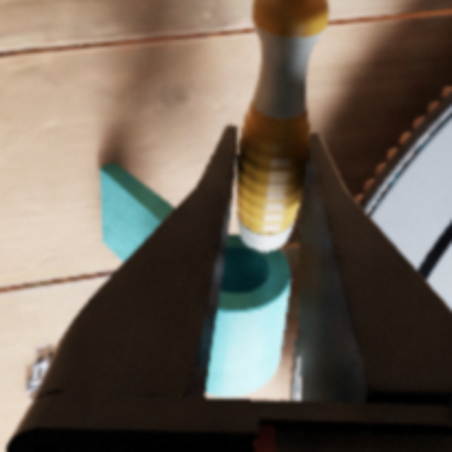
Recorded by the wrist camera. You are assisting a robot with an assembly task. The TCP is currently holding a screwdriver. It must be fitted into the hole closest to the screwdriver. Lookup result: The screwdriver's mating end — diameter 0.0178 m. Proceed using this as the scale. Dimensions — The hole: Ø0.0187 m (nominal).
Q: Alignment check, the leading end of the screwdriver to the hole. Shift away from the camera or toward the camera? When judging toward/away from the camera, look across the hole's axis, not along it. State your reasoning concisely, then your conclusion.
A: Leading end at (263, 236), hole at (236, 269)
Gap along the axis ≈ 9.0 mm
Pushed straight in, it lands at (260, 261)
Its miss has a component of 9.9 px away from the camera
Scale that way ≈ 2.44 px/mm
Offset = 9.9 / 2.44 = 4.1 mm
So: toward
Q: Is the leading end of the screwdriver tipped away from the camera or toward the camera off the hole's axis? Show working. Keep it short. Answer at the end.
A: Leading end at (263, 236)
50 mm back along its center line: (280, 95)
If it were straight, that would be at (280, 76)
The difference has a component of 15.6 px toward the camera
At about 1.77 px/mm, that's 15.6 / 1.77 = 8.8 mm
Its back end leans asin(8.8 / 50) = 10° that way, so its leading end points away from the camera
So: away
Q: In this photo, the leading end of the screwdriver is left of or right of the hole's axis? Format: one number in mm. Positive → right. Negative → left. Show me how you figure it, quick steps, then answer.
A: Leading end at (263, 236), hole at (236, 269)
Gap along the axis ≈ 9.0 mm
Pushed straight in, it lands at (260, 261)
Its miss has a component of 23.3 px right
Scale that way ≈ 3.5 px/mm
Offset = 23.3 / 3.5 = 6.7 mm
So: 6.7
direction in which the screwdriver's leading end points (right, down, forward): [-0.12, 0.81, 0.58]
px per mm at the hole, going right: 3.5
